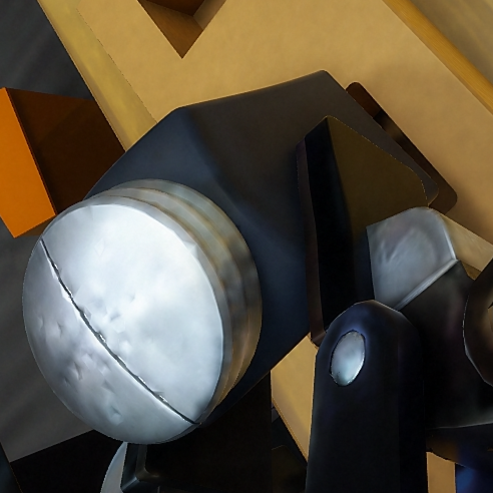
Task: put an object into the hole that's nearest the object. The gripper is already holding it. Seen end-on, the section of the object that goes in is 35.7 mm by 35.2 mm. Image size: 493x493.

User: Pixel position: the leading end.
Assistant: [328, 183]
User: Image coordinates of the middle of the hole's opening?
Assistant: [349, 193]
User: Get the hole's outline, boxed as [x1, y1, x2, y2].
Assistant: [255, 77, 462, 309]
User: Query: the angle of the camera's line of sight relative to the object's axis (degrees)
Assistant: 27 deg
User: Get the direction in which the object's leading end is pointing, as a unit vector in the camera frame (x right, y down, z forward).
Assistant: [0.35, -0.24, 0.91]
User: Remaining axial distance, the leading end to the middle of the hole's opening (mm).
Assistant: 7 mm
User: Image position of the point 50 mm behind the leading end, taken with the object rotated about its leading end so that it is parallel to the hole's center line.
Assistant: [152, 181]
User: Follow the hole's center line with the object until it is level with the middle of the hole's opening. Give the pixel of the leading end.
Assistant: [343, 183]
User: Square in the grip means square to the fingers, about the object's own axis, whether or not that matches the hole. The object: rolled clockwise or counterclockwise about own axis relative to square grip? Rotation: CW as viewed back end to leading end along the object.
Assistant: Counterclockwise
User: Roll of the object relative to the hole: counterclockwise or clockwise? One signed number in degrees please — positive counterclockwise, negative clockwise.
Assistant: -1
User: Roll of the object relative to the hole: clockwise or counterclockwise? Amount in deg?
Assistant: Clockwise, 1 deg
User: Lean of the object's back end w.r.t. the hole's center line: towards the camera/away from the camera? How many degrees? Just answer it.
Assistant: Towards, 7 deg
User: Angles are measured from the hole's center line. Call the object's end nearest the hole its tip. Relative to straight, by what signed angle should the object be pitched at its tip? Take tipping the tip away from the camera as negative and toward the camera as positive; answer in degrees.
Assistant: +7°
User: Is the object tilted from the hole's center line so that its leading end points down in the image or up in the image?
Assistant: Up
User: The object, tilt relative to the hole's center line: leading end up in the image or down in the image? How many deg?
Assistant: Up, 15 deg
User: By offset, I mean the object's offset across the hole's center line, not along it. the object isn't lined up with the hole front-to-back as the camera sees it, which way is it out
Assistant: back, away from the camera
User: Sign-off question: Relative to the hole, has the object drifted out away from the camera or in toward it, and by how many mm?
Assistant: Out away from the camera, 1 mm
